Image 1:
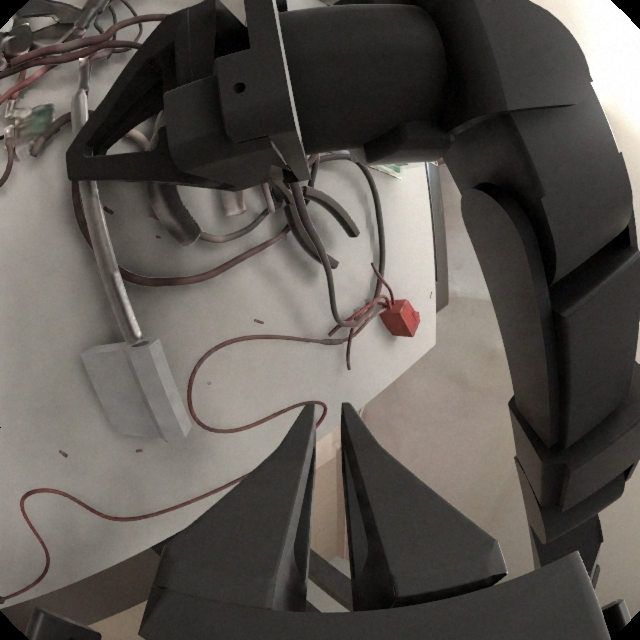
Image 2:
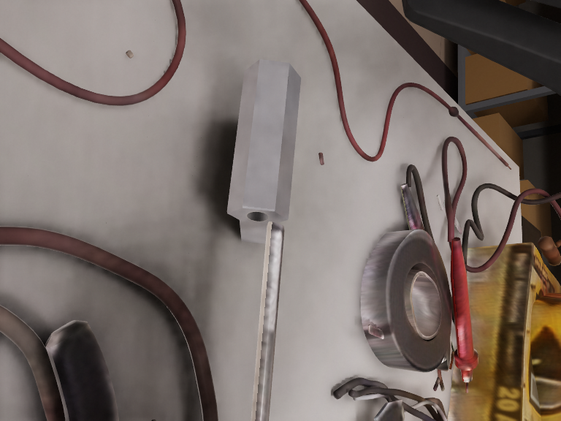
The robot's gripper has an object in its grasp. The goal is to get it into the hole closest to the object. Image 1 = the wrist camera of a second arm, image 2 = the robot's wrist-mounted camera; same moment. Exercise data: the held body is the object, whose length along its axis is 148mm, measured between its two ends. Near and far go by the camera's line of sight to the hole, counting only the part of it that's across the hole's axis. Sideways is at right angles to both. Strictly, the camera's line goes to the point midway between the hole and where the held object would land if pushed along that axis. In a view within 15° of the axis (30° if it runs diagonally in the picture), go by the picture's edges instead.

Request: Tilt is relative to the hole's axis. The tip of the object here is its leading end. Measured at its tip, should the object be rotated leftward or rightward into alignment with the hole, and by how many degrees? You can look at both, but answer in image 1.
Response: Leftward, 4°

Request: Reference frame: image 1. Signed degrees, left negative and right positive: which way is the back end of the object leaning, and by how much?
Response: -4°

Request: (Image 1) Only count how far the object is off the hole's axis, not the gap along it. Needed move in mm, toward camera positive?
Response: -6.1 mm

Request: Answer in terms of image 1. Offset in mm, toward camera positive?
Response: 6.1 mm

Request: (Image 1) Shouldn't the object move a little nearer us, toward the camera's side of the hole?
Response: No

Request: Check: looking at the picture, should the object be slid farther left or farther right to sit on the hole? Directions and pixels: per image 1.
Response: Farther right
